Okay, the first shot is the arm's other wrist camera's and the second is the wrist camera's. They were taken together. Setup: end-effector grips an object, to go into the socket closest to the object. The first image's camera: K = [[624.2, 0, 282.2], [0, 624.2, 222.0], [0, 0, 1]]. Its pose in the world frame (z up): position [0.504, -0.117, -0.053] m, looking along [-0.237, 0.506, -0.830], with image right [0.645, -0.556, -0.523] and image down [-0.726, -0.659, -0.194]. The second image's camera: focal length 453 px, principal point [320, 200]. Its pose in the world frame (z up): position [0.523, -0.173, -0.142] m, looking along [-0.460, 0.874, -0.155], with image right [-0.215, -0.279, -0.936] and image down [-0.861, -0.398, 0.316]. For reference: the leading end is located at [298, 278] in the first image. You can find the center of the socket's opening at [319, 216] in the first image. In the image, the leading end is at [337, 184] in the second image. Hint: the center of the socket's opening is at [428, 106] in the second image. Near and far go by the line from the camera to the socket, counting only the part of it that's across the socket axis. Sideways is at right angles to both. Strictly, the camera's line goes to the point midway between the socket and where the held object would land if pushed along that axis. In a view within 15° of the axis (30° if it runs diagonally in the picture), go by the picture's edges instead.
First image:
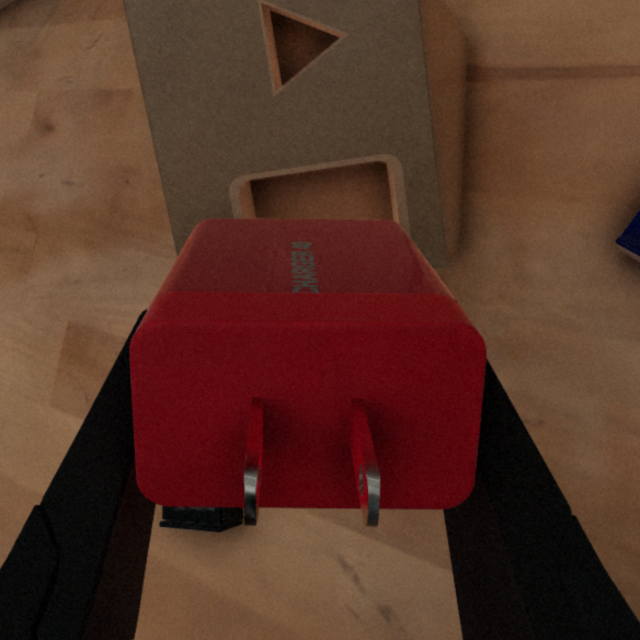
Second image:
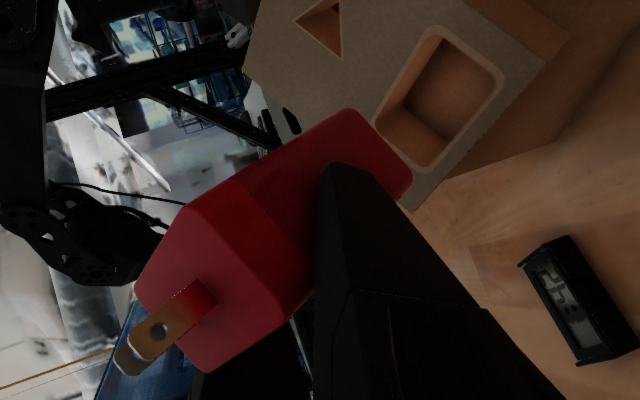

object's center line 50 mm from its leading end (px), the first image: [305, 399]
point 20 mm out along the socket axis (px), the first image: [318, 234]
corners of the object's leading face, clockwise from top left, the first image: [191, 216], [407, 218], [400, 338], [194, 336]
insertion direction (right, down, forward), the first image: [0.08, -0.25, 0.97]
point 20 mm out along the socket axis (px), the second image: [403, 127]
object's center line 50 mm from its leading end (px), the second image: [214, 287]
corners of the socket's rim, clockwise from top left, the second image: [431, 28], [501, 80], [425, 171], [371, 126]
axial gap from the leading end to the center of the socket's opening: 57 mm
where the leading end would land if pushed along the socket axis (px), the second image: [422, 112]
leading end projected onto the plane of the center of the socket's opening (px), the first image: [308, 215]

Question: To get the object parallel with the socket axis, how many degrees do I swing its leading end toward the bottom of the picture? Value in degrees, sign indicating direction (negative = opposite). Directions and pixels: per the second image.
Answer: -0.6

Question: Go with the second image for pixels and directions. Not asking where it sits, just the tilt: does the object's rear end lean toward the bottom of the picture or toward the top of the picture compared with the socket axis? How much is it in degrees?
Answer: up, 0.6°

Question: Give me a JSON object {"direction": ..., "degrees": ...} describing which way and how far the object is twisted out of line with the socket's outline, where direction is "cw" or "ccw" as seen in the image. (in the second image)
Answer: {"direction": "cw", "degrees": 9.9}

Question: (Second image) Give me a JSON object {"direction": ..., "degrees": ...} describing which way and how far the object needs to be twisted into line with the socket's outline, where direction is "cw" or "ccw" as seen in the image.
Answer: {"direction": "ccw", "degrees": 9.9}

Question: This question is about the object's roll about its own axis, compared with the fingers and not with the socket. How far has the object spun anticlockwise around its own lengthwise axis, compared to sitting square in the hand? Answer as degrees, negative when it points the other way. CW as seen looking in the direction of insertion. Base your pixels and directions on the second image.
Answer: 0.6

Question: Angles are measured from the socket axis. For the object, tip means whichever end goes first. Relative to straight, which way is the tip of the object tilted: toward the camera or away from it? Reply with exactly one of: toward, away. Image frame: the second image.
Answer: away

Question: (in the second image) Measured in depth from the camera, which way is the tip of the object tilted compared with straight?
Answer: Away from the camera

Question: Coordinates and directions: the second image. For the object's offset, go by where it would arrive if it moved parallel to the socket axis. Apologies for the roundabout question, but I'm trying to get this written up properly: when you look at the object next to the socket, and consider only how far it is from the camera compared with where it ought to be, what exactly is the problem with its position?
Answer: It's too far from the camera
